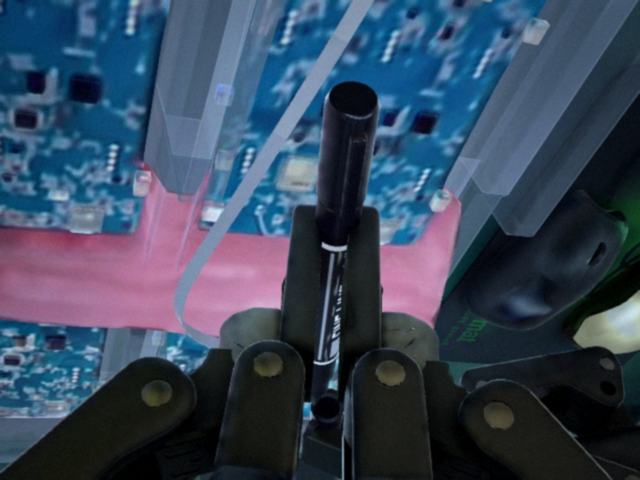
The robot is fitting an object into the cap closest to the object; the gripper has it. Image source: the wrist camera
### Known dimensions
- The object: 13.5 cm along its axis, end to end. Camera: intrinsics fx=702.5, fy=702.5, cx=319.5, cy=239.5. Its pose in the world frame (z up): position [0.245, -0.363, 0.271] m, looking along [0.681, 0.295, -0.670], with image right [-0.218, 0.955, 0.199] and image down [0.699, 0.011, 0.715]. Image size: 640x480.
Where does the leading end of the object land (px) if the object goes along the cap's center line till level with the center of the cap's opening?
(313, 405)
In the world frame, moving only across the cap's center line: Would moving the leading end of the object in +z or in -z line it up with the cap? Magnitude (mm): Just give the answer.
+z, 1 mm
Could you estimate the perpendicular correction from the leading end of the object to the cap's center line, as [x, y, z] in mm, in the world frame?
[-0.6, 4.2, 1.5]
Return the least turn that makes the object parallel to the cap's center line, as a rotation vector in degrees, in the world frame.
[1, -6, -2]
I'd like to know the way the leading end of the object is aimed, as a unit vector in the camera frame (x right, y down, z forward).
[-0.06, 0.58, 0.81]
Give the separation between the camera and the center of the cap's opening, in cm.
23.7 cm
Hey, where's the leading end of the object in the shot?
(314, 404)
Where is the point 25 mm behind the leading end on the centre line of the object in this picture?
(318, 371)
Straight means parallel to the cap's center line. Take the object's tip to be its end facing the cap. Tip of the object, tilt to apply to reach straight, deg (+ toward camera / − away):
6°
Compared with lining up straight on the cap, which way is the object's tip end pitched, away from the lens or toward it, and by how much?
Away from the lens, 6°
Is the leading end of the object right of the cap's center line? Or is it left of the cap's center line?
Left
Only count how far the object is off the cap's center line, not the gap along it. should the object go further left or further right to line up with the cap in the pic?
further right
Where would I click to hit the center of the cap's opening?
(327, 407)
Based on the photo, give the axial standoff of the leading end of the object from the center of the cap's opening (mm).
1 mm
